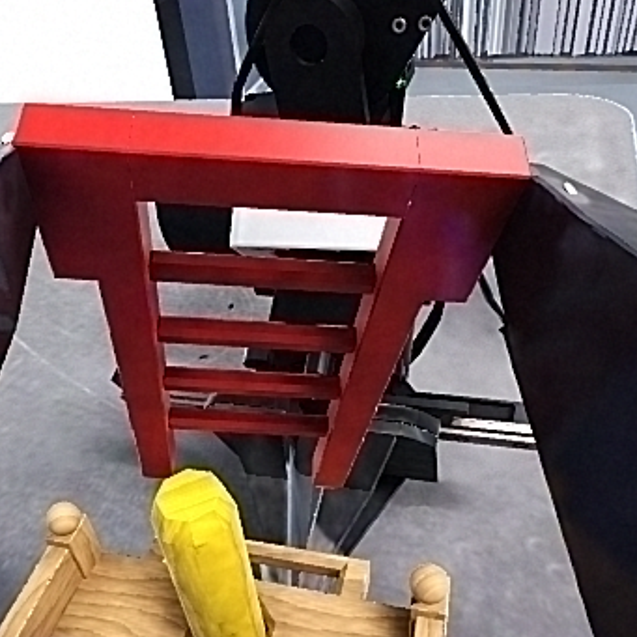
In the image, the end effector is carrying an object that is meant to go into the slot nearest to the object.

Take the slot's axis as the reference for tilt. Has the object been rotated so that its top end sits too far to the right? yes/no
yes

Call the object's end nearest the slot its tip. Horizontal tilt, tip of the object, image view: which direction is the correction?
Right

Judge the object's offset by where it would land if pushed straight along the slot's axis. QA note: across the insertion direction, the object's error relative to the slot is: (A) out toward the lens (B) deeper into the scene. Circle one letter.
A

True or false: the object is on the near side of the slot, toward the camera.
True

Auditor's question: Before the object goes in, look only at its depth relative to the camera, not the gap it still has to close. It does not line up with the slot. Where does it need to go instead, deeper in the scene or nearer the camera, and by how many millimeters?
Deeper in the scene, 3.0 mm

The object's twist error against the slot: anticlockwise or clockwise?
The twist error is anticlockwise.

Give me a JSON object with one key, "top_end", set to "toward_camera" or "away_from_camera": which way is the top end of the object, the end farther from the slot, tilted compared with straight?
{"top_end": "toward_camera"}

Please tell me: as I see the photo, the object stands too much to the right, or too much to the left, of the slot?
Too much to the right

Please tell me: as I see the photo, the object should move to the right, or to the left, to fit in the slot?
To the left

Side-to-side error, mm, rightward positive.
2.2 mm
